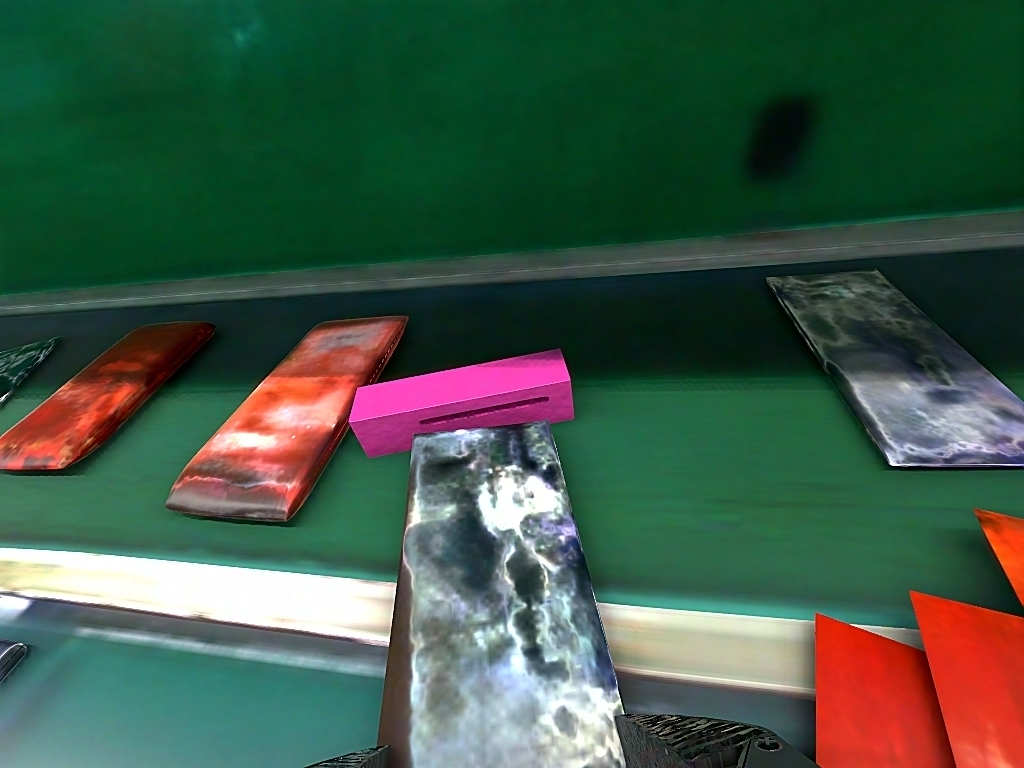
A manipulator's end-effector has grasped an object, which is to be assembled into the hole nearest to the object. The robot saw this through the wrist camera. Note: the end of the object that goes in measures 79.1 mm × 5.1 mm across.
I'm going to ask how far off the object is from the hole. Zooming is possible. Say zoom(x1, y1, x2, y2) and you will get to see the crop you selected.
zoom(170, 228, 710, 768)
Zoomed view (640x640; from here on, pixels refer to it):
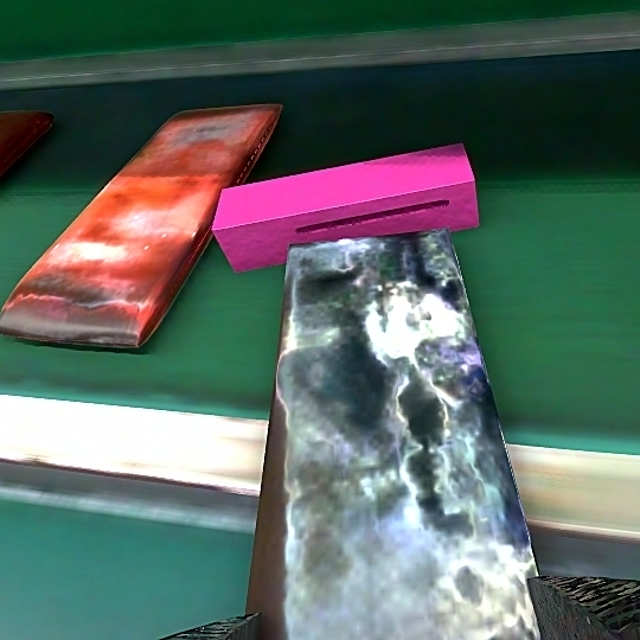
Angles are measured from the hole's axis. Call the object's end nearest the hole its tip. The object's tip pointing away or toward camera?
away
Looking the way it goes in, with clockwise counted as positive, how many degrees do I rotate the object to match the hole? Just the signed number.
-7
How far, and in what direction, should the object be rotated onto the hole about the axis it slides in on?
7 degrees counterclockwise
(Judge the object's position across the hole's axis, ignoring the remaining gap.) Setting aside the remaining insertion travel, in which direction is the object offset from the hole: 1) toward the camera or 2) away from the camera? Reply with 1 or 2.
2
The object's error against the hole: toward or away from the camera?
Away
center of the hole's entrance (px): (371, 217)
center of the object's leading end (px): (369, 236)
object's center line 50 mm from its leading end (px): (375, 315)
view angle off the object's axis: 41°
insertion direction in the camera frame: [-0.10, -0.62, 0.78]
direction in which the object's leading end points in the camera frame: [-0.10, -0.58, 0.81]
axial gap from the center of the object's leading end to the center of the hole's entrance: 12 mm
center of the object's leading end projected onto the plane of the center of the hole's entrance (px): (368, 220)
